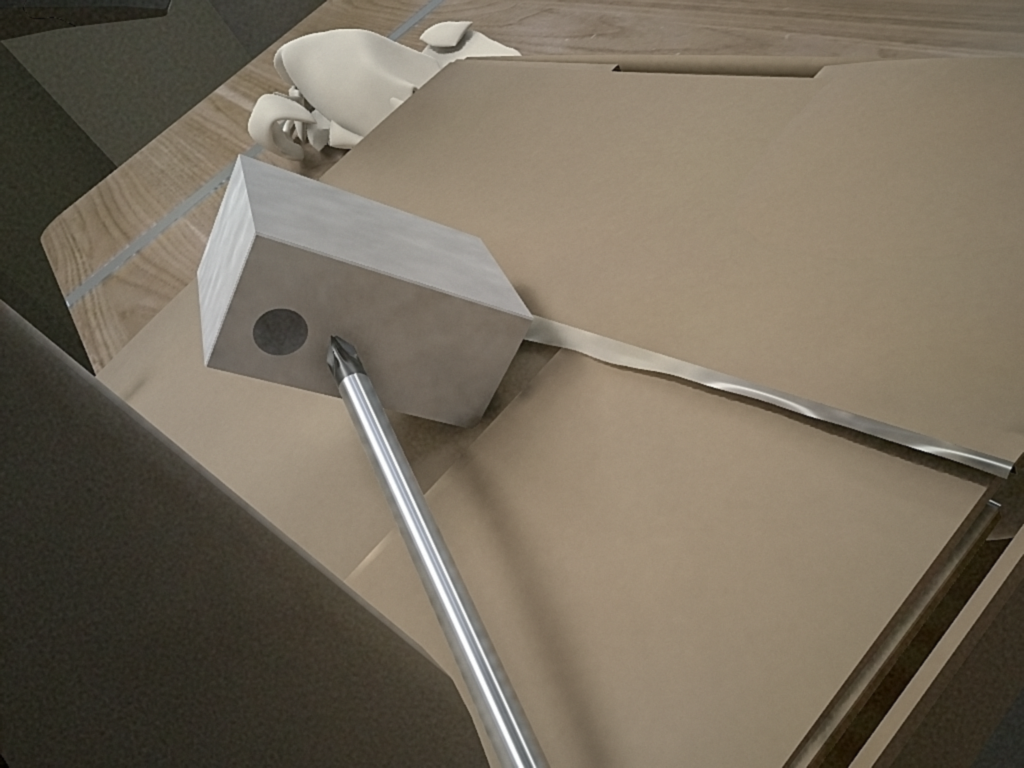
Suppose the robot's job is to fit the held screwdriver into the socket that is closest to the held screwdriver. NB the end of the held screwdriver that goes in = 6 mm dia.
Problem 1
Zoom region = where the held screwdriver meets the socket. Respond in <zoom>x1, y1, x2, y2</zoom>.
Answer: <zoom>160, 220, 440, 500</zoom>
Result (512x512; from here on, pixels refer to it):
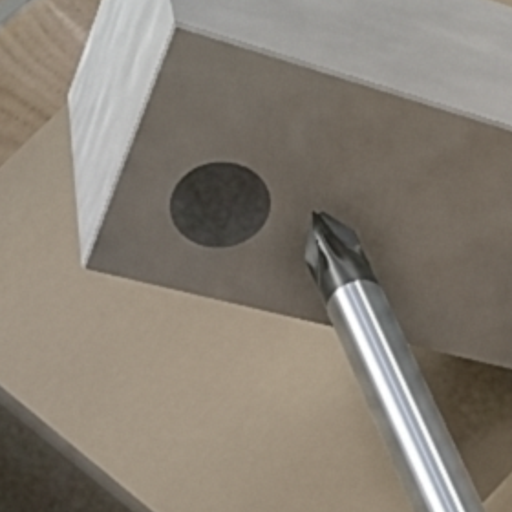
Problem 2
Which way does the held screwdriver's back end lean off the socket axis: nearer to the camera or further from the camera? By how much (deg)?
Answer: Further, 12°
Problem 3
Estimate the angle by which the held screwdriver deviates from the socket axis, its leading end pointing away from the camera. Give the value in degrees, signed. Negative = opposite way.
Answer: -12
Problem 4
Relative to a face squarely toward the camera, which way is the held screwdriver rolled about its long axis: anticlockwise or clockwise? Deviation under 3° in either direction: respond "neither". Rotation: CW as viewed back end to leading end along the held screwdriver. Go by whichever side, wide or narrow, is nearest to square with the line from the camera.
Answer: Clockwise
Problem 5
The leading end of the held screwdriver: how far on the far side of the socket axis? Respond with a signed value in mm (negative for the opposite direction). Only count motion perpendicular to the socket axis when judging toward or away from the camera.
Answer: 2.5
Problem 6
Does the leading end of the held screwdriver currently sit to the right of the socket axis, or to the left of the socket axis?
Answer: Right
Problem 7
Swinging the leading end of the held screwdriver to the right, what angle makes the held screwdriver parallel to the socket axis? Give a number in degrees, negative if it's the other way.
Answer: 5
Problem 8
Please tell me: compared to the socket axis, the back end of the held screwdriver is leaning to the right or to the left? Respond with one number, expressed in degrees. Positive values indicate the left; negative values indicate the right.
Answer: -5
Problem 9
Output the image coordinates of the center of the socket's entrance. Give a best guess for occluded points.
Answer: (220, 205)
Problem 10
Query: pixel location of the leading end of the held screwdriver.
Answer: (316, 216)
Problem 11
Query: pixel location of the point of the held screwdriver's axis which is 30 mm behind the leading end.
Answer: (404, 412)
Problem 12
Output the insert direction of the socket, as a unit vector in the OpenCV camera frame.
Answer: [-0.30, -0.54, 0.79]
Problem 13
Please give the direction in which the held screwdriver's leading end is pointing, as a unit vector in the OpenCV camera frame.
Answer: [-0.40, -0.66, 0.63]
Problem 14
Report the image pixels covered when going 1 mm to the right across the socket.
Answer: 9.6
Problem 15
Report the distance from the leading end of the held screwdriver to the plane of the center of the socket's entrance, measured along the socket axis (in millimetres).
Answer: 2.6 mm
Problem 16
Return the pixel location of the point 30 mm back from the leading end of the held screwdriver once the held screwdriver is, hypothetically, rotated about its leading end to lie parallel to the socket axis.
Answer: (365, 375)
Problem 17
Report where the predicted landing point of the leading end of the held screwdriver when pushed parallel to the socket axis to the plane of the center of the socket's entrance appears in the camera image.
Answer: (313, 204)
